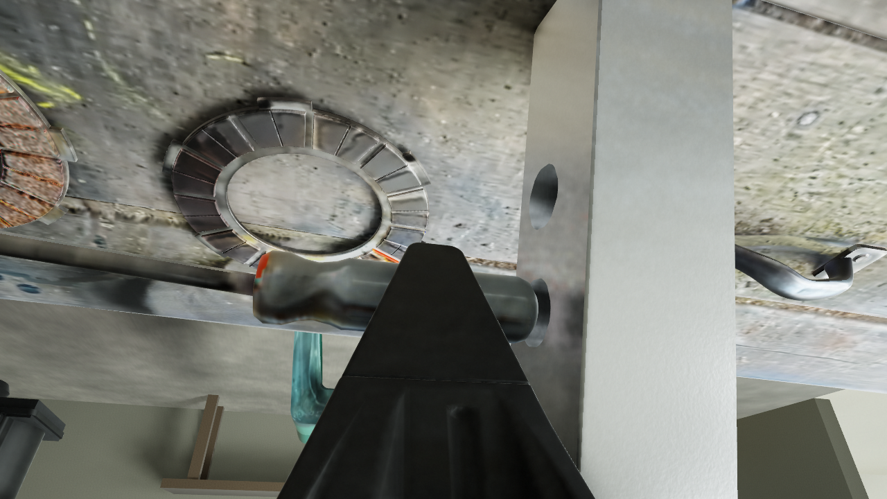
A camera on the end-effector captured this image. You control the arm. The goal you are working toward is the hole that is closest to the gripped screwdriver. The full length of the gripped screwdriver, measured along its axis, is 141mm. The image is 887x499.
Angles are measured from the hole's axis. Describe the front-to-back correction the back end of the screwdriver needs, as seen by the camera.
Leaning toward the camera
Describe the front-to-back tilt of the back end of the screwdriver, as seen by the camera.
Leaning away from the camera
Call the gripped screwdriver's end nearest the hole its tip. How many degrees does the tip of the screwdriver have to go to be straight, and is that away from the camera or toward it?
2°, away from the camera
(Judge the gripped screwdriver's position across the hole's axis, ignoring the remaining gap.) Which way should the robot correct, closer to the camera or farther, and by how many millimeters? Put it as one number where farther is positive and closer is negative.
+4 mm
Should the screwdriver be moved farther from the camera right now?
Yes
